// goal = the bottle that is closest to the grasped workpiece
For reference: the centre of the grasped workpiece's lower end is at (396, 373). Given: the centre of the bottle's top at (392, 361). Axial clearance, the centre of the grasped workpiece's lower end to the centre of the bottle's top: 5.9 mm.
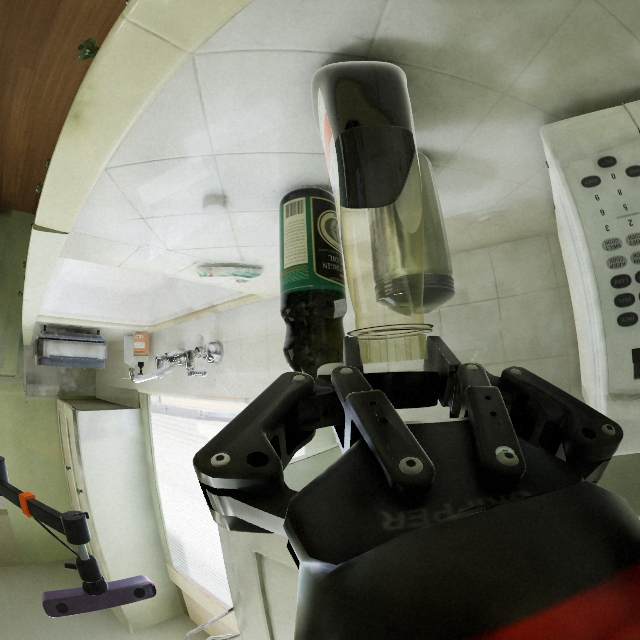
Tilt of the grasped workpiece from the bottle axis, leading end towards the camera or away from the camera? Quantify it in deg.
4.1° away

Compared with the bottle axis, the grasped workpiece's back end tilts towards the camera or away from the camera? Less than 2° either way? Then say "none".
Towards
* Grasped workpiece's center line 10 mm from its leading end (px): (396, 394)
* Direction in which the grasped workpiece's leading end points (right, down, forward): [0.01, -0.98, 0.22]
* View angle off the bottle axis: 89.4°
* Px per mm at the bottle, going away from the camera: 0.0
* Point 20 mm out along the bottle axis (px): (395, 402)
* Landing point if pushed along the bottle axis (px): (395, 361)
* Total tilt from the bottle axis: 5.1°
